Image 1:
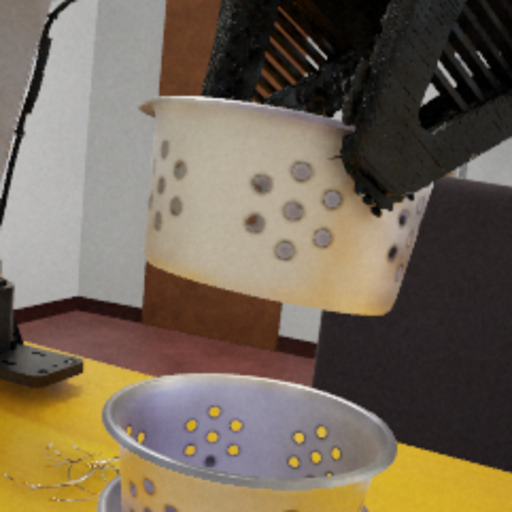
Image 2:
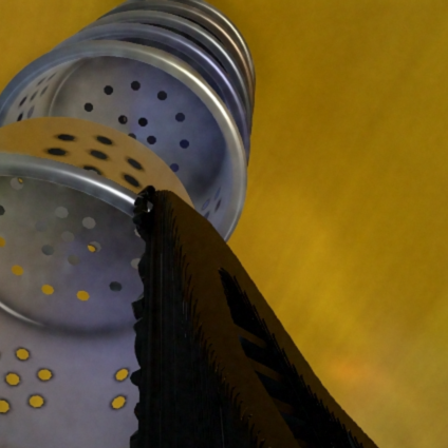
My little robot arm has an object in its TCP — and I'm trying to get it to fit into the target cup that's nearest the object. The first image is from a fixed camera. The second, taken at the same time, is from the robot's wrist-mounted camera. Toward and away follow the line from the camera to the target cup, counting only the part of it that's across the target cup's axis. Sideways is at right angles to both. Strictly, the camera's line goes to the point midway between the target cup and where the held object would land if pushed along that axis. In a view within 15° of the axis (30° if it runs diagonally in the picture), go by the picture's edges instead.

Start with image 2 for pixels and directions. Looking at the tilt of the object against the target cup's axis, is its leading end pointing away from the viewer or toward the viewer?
Toward
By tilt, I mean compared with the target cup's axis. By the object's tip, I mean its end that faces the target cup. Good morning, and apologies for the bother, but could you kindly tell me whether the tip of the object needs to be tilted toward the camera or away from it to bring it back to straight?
Away
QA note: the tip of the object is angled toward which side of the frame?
Left
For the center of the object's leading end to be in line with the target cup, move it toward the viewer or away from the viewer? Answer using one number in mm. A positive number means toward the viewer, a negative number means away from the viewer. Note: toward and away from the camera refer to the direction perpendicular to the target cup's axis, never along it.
1
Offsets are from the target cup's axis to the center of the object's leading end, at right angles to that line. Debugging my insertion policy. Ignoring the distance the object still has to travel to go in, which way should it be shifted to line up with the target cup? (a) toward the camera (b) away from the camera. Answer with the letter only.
a
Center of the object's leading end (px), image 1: (267, 285)
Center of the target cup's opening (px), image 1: (251, 419)
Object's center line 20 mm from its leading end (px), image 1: (284, 201)
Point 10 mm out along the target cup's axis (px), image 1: (256, 380)
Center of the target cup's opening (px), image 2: (106, 180)
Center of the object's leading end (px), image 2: (68, 235)
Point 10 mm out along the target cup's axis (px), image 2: (97, 194)
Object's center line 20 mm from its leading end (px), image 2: (47, 288)
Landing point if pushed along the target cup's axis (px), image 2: (102, 180)
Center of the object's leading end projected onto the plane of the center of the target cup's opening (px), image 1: (251, 420)
